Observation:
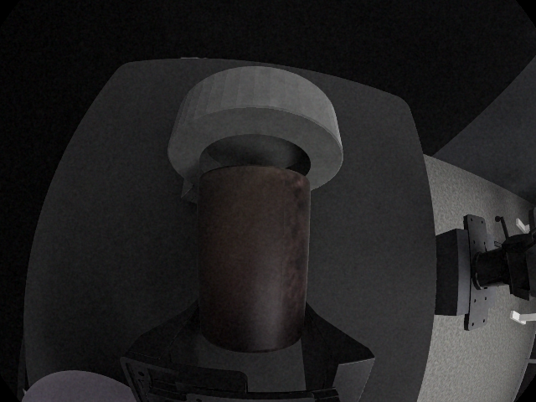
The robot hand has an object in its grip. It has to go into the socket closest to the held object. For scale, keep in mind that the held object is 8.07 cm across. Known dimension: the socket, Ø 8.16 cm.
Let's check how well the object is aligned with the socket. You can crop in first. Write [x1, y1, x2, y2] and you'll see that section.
[80, 82, 400, 402]
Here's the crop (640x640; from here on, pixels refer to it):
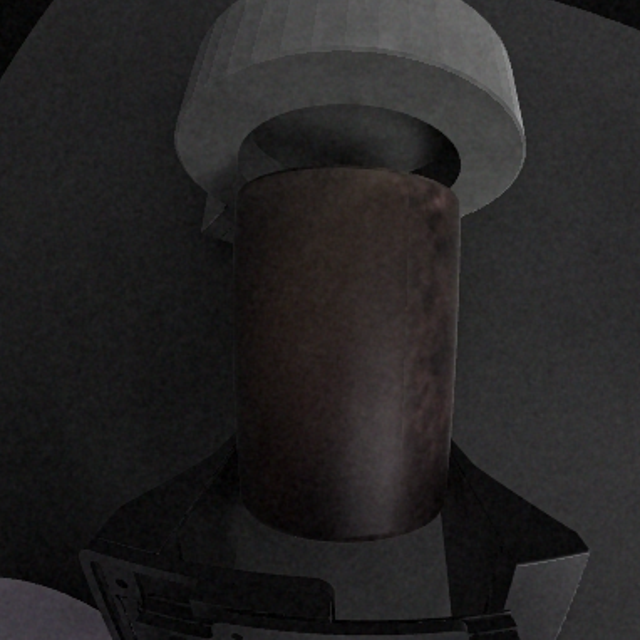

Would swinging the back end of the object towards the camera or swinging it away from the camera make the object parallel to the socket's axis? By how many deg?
7° towards

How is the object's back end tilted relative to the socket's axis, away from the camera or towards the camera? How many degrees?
7° away
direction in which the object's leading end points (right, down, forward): [0.01, -0.97, 0.22]
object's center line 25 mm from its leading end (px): (345, 274)
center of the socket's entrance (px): (348, 172)
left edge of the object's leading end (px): (238, 203)
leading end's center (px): (347, 206)

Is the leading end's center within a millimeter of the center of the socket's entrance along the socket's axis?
no

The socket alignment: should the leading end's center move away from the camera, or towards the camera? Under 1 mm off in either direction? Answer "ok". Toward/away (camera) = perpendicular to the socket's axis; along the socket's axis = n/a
towards
